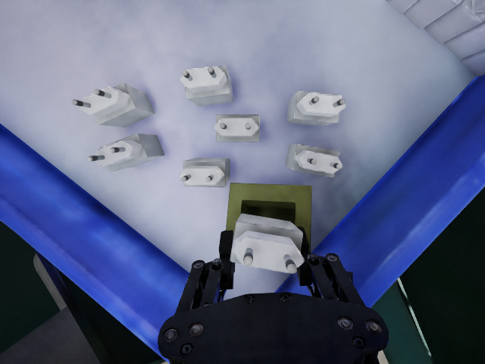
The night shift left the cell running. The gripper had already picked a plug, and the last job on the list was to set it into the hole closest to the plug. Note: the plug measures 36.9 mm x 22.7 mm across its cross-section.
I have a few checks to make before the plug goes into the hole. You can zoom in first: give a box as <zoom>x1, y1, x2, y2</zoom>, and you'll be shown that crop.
<zoom>170, 150, 340, 320</zoom>
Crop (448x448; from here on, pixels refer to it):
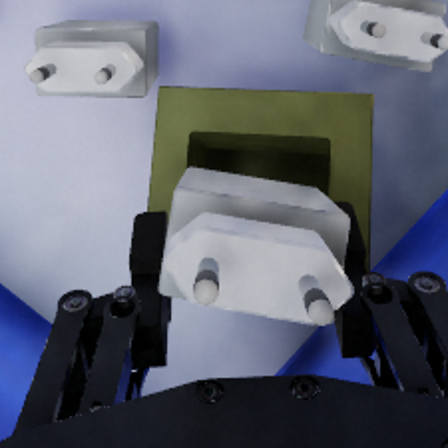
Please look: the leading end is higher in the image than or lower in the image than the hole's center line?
Lower
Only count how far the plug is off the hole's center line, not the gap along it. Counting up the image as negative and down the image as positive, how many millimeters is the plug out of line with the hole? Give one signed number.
+11.0 mm
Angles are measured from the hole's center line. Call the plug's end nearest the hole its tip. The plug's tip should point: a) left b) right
b
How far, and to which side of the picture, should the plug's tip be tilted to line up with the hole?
8° to the right
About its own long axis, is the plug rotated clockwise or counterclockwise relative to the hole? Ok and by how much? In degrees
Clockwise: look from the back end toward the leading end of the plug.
6° clockwise
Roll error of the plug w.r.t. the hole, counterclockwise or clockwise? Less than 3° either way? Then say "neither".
Clockwise
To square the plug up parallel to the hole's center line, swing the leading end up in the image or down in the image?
Down
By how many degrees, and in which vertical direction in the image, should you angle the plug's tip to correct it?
12° down
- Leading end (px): [246, 218]
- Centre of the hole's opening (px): [255, 181]
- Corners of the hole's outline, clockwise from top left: [189, 130], [331, 137], [327, 235], [181, 224]
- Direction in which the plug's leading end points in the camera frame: [0.05, 0.03, 1.00]
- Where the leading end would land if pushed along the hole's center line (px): [250, 220]
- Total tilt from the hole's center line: 15°
